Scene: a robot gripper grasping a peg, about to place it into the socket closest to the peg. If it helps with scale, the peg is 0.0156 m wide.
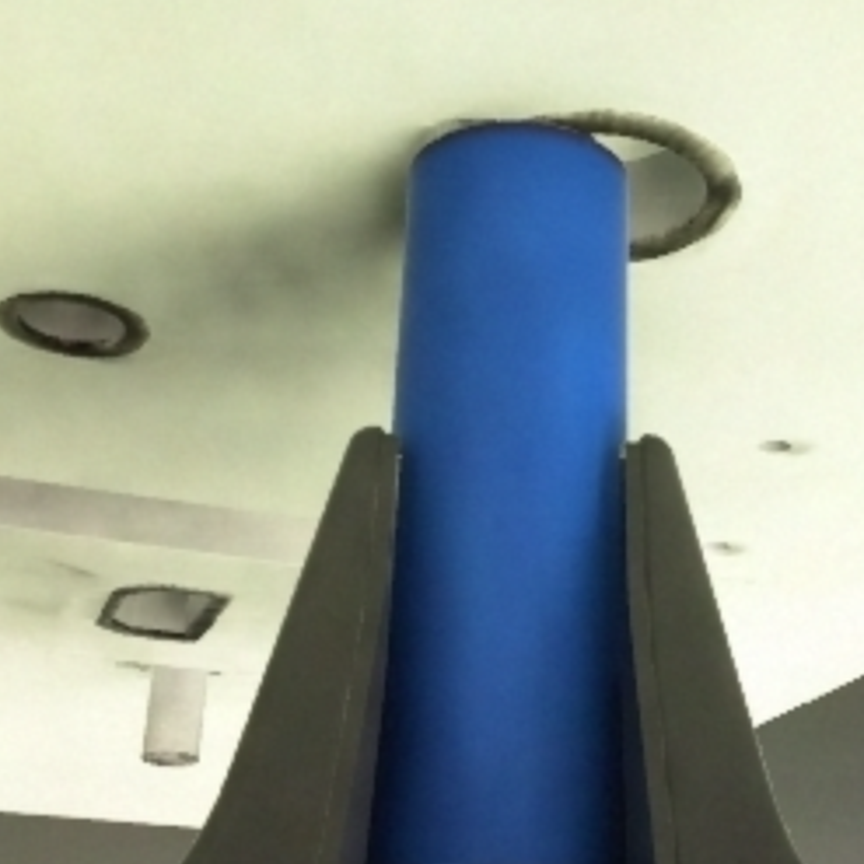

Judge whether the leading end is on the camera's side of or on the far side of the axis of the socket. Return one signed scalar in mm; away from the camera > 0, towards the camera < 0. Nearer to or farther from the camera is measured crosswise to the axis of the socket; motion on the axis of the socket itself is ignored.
-4.2
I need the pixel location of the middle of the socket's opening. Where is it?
(591, 196)
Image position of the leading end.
(518, 174)
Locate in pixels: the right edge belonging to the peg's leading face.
(628, 177)
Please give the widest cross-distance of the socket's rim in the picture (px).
232 px
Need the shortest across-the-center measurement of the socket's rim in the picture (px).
118 px
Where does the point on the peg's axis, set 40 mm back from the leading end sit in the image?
(499, 737)
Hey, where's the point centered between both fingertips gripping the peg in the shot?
(523, 489)
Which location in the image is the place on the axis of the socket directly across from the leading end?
(591, 205)
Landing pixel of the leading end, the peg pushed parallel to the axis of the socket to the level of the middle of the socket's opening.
(519, 165)
